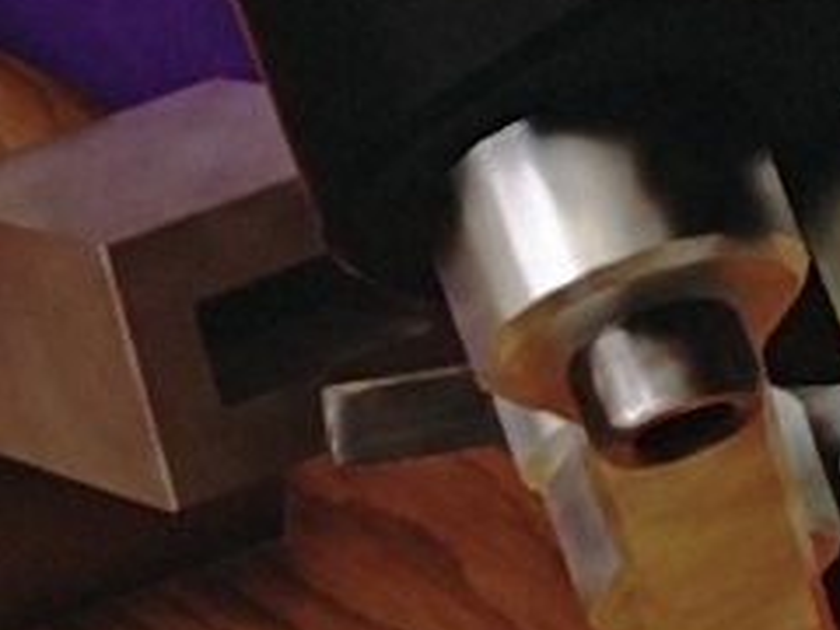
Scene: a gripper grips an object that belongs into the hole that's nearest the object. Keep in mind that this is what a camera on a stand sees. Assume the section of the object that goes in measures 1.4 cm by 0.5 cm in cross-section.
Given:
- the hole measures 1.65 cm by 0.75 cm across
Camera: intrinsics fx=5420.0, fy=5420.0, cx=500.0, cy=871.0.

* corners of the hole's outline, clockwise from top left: (194, 303), (406, 224), (433, 328), (223, 409)
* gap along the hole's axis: 25.4 mm
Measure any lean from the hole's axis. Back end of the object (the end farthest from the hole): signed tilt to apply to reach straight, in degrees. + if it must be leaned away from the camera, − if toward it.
11°
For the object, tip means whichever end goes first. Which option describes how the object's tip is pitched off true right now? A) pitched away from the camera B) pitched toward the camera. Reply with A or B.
A
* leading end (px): (430, 408)
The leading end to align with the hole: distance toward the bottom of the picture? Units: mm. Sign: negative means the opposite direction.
-3.9
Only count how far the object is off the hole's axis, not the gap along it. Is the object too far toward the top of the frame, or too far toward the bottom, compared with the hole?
Too far toward the bottom
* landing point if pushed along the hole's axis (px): (257, 361)
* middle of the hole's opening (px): (315, 316)
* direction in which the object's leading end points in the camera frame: [-0.27, -0.26, 0.93]
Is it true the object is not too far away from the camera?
Yes
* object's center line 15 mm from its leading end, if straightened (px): (542, 439)
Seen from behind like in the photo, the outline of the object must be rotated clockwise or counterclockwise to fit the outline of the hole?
counterclockwise
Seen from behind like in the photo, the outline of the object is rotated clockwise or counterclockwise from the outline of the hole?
clockwise
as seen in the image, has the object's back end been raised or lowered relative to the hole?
it's been lowered.
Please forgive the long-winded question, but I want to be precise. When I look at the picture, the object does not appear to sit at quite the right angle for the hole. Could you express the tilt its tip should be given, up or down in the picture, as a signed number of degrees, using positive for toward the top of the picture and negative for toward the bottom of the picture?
-6°
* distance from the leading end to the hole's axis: 5.1 mm
